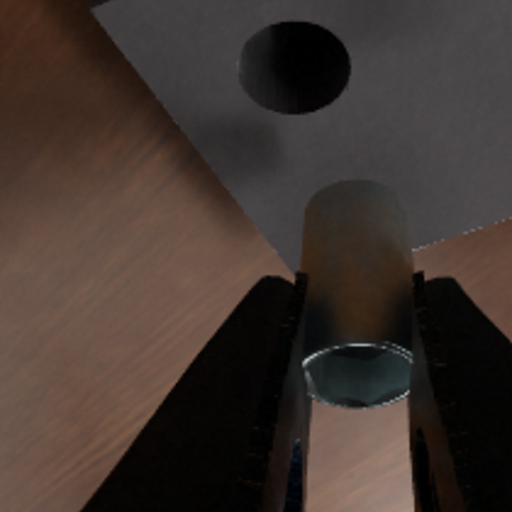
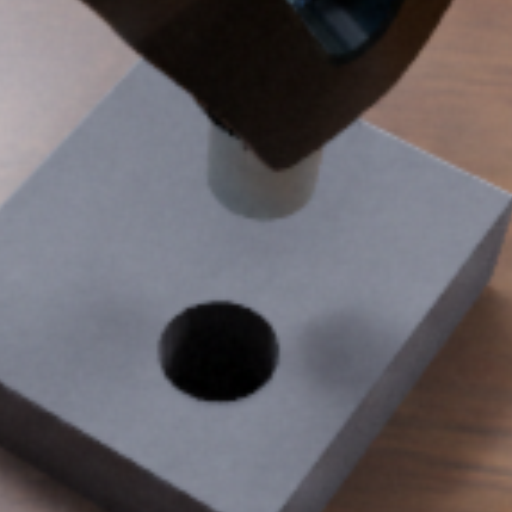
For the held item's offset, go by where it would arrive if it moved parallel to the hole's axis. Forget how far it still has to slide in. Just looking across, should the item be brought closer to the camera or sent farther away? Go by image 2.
closer
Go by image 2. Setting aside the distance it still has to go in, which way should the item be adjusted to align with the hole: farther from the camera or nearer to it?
Nearer
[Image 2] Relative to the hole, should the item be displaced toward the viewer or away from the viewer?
Toward the viewer
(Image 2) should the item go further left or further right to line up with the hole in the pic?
further left
